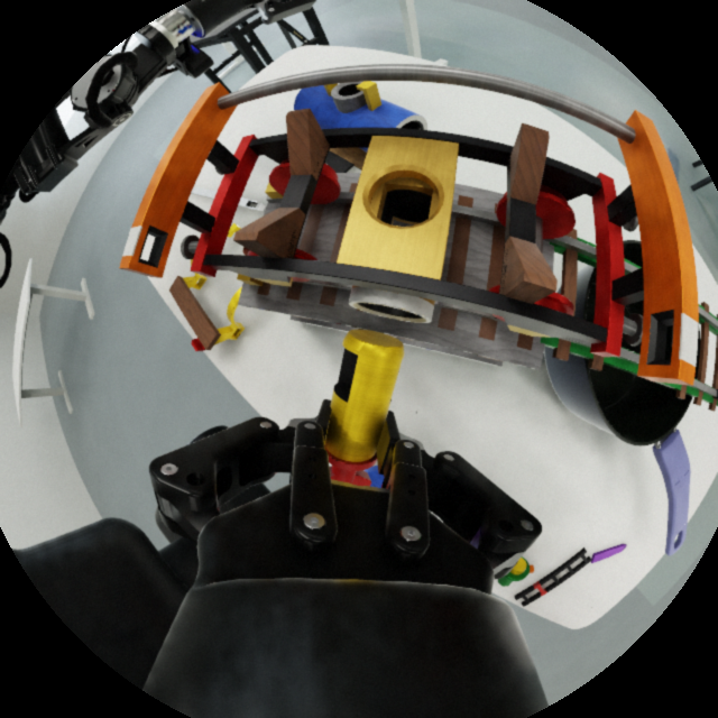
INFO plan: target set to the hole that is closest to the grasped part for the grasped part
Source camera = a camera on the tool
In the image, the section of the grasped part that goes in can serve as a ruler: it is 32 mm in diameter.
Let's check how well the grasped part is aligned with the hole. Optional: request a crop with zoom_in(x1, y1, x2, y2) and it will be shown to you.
zoom_in(210, 210, 590, 590)
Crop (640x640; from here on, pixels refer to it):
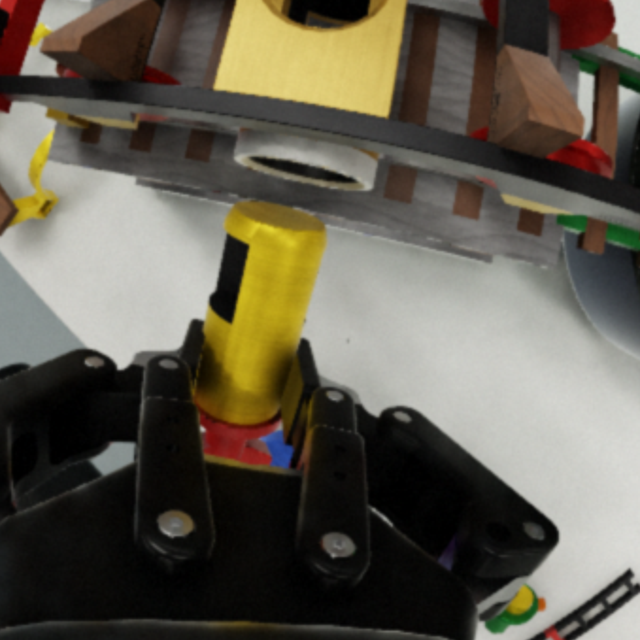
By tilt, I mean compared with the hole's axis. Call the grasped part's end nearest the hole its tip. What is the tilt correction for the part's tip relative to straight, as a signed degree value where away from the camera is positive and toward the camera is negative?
+15°
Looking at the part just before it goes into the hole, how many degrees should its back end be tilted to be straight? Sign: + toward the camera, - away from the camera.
+15°
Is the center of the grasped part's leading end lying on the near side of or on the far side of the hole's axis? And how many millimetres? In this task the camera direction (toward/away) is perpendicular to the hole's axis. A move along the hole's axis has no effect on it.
Unclear from this view: somewhere between 4 mm to the near side and 15 mm to the far side. A closer look or another angle would help.
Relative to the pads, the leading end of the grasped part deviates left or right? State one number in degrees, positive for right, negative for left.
0
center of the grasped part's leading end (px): (279, 215)
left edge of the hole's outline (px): (243, 160)
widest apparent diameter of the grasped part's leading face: 99 px
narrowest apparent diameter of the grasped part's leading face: 23 px
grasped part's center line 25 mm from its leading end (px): (262, 290)
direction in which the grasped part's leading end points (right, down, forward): [0.21, -0.92, -0.32]
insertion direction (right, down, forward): [0.21, -0.97, -0.07]
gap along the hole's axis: 13 mm
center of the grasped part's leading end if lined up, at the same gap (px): (293, 217)
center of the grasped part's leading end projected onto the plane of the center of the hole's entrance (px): (289, 172)
